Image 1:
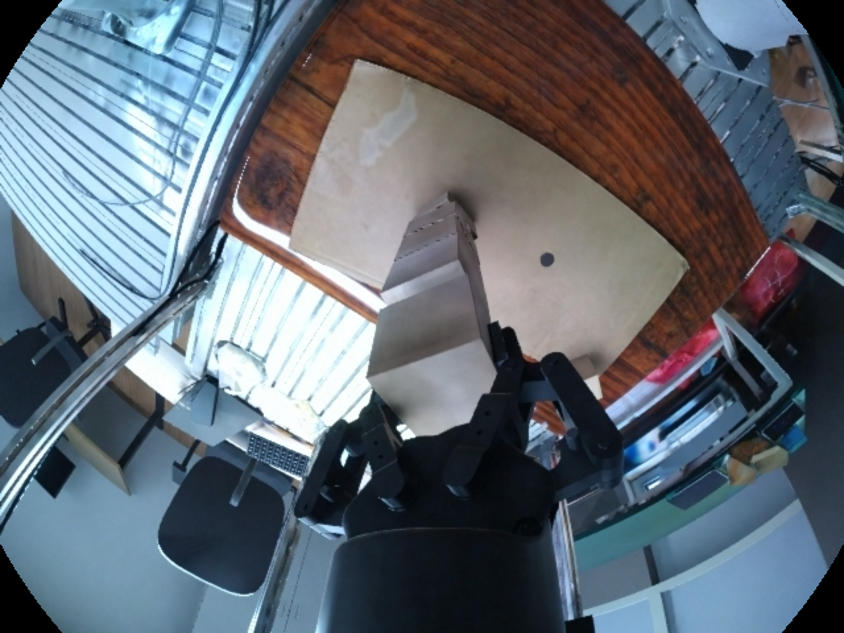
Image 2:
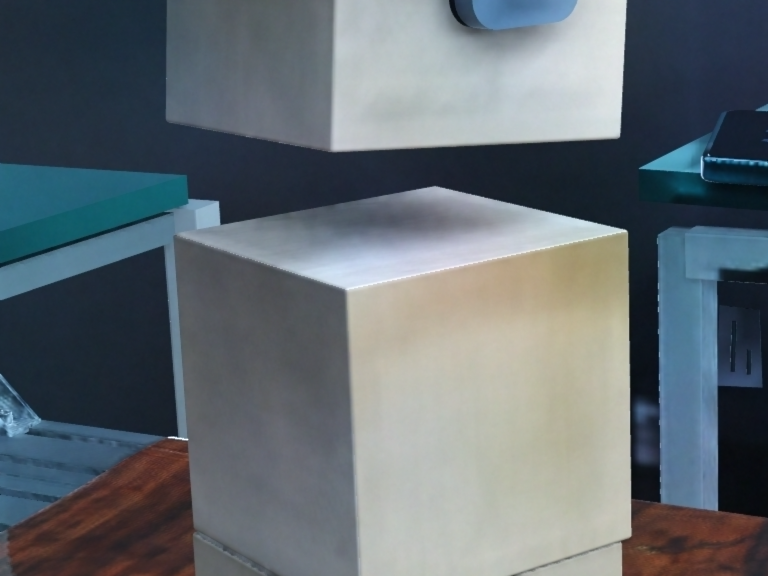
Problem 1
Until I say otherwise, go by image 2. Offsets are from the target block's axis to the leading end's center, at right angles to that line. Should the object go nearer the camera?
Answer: Yes

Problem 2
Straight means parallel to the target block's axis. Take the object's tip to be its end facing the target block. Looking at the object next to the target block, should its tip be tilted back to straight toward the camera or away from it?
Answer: Its tip should be tilted back away from the camera.

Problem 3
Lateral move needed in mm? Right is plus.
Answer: 0.7 mm

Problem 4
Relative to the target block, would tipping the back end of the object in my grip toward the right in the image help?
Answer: No

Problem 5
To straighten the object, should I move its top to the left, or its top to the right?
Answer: Top to the left
